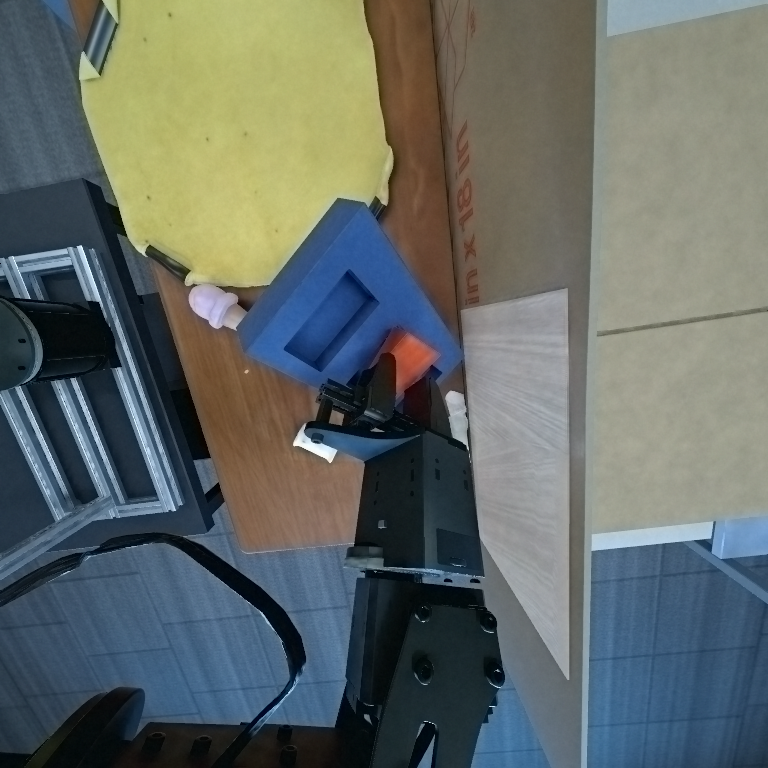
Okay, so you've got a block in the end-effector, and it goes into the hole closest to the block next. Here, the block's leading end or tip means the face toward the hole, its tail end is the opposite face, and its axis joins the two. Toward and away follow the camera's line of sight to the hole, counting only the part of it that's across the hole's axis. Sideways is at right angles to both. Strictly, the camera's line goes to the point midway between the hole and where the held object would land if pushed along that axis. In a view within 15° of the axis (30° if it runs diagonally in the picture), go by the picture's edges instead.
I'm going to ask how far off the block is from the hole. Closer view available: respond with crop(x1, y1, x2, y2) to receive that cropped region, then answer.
crop(300, 270, 460, 430)
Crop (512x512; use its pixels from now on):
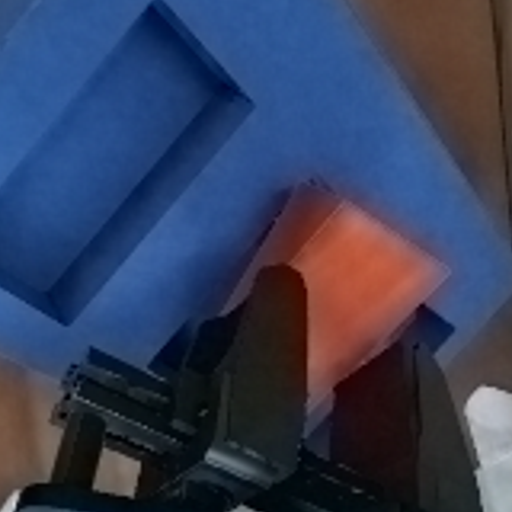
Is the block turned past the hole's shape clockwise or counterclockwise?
counterclockwise
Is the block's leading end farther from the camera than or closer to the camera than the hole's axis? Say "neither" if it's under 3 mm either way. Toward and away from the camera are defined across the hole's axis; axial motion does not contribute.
neither
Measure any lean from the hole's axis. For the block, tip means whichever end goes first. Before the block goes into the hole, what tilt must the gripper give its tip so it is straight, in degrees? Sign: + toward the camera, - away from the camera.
+22°
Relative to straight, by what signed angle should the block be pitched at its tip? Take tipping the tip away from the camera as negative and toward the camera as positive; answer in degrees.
+22°
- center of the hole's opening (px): [265, 302]
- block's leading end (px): [284, 319]
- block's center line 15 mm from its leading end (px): [305, 340]
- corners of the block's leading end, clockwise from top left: [300, 178], [399, 242], [270, 444], [168, 397]
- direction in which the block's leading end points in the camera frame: [-0.28, -0.36, 0.89]
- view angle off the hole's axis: 46 degrees
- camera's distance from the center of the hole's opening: 19.3 cm
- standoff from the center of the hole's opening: 8 mm
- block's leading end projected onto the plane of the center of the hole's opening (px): [266, 301]
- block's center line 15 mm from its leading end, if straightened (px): [320, 354]
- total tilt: 22 degrees
